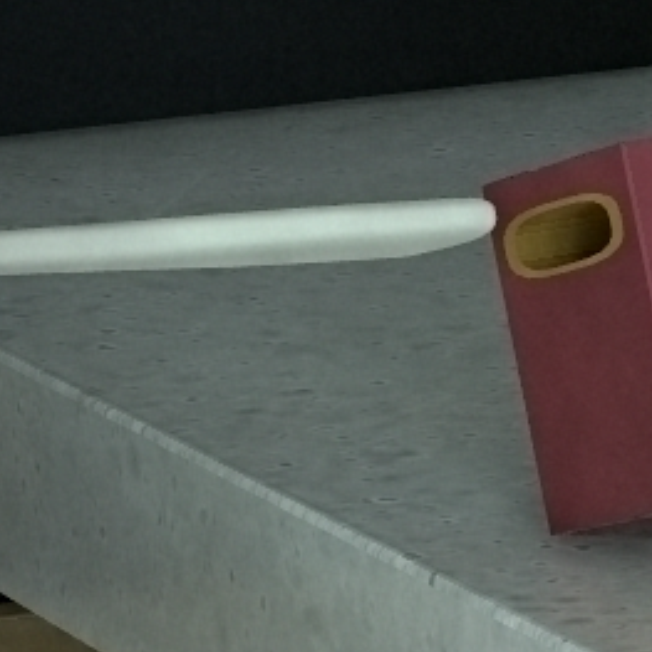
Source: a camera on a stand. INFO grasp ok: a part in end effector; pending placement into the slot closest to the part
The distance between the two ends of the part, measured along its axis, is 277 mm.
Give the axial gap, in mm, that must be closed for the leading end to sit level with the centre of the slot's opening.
18.1 mm
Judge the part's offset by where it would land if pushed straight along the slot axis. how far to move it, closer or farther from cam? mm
farther, 1.1 mm
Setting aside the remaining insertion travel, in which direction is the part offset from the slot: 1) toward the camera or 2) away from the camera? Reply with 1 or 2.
1
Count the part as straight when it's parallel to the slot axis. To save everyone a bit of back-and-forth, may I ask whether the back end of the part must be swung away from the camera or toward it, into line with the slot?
Away
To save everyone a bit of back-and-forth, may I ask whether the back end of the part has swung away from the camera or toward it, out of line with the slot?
Toward
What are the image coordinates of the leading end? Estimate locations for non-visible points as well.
[448, 227]
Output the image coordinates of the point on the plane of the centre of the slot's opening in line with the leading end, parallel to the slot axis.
[563, 208]
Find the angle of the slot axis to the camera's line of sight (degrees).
57°
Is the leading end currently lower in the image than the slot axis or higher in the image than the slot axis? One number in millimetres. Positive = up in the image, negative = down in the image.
3.5
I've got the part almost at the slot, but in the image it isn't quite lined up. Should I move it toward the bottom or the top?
bottom
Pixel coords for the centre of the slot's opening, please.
[562, 235]
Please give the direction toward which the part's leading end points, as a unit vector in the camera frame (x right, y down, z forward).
[0.66, -0.04, 0.75]
